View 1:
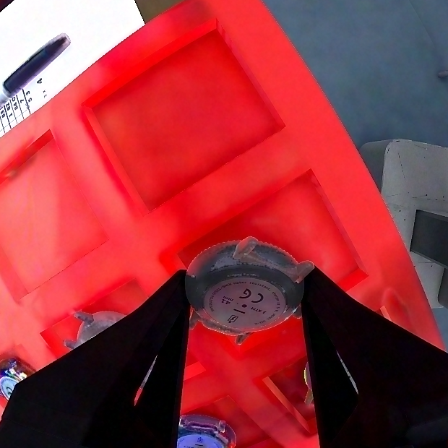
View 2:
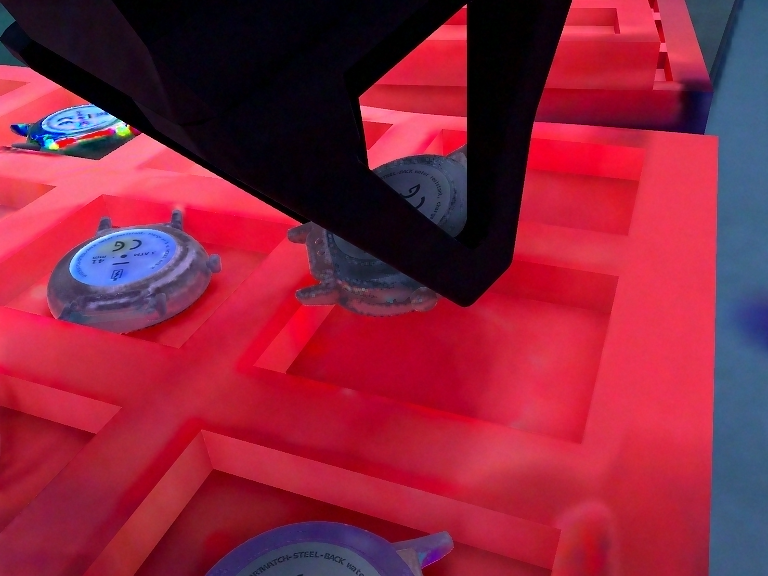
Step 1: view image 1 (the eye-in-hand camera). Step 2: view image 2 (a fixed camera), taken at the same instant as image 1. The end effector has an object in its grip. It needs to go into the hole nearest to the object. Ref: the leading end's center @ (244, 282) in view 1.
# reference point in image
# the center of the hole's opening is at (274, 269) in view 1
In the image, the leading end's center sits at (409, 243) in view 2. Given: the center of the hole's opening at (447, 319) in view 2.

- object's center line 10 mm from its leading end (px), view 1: (244, 303)
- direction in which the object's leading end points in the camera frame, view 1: [-0.02, -0.46, 0.89]
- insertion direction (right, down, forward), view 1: [-0.08, -0.06, 0.99]
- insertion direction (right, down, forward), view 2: [0.06, 0.81, 0.59]
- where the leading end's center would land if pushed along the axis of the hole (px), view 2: (411, 293)
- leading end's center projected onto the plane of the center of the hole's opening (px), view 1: (242, 269)
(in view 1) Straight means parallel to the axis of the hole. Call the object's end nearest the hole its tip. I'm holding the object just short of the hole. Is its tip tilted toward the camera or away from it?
Toward the camera.
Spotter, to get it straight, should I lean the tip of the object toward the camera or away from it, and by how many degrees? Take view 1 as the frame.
Away from the camera, 23°
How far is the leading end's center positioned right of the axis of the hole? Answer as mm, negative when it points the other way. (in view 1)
-12.3
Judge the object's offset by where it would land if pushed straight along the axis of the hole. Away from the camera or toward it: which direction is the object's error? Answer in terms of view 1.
Toward the camera.
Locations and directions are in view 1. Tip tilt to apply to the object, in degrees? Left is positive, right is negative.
+9°
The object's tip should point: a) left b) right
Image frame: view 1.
a
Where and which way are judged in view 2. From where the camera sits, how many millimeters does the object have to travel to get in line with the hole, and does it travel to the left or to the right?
8.0 mm, to the right
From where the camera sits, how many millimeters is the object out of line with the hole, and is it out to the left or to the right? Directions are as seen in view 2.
8.0 mm, to the left
